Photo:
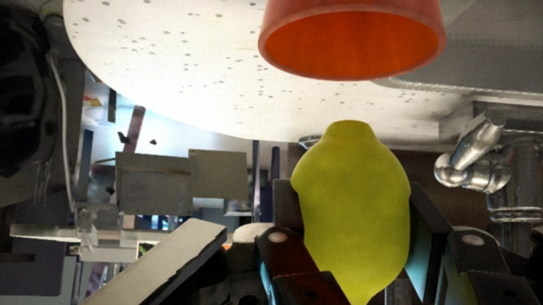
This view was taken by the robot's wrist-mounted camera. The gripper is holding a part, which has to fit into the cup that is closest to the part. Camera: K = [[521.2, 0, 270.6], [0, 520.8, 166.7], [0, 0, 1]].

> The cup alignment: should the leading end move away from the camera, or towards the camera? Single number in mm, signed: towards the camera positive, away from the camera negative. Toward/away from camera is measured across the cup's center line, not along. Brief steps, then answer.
Leading end at (349, 121), cup at (349, 51)
Gap along the axis ≈ 20.7 mm
Pushed straight in, it lands at (349, 60)
Its miss has a component of 8.9 px away from the camera
Scale that way ≈ 1.18 px/mm
Offset = 8.9 / 1.18 = 7.5 mm
So: +7.5
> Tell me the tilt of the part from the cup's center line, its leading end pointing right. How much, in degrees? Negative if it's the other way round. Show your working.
Leading end at (349, 121)
50 mm back along its center line: (348, 279)
If it were straight, that would be at (347, 279)
The difference has a component of 1.5 px right
At about 3.31 px/mm, that's 1.5 / 3.31 = 0.5 mm
Its tail end leans asin(0.5 / 50) = 1° that way, so its leading end points left
So: -1
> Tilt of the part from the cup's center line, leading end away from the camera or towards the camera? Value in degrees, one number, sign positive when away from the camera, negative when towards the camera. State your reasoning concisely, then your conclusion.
If it were straight, the part would be seen about 75° from end-on
It's seen about 75° from end-on
Its tail end leans 75 - 75 = 0°
So: 0
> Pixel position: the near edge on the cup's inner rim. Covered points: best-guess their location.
(350, 12)
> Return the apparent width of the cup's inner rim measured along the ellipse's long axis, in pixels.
174 px
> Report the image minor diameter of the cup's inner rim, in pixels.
68 px
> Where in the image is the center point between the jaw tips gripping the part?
(343, 202)
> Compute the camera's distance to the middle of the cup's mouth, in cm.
17.0 cm
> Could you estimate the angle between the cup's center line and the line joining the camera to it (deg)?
68 deg
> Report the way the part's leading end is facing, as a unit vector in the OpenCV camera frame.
[0.03, -0.98, 0.17]
